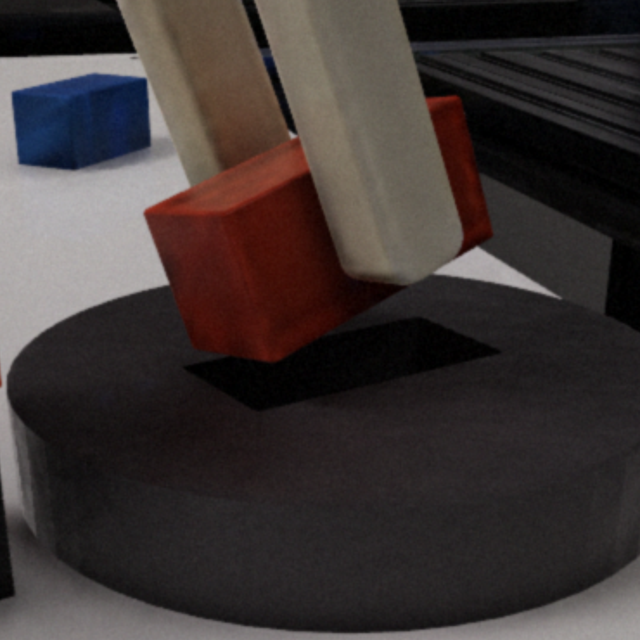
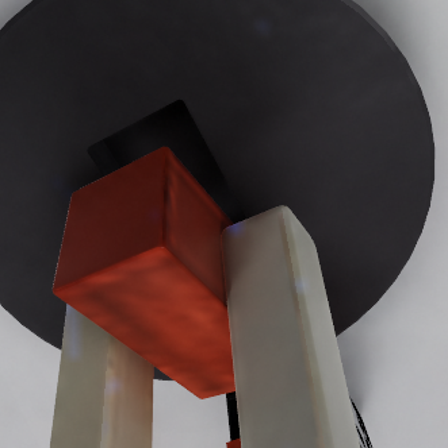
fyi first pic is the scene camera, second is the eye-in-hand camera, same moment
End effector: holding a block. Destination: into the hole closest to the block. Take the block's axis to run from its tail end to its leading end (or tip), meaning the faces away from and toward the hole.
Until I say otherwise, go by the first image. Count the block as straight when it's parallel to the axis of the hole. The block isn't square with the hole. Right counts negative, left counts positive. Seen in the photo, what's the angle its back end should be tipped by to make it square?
-17°
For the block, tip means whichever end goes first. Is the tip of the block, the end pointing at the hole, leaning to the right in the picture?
Yes
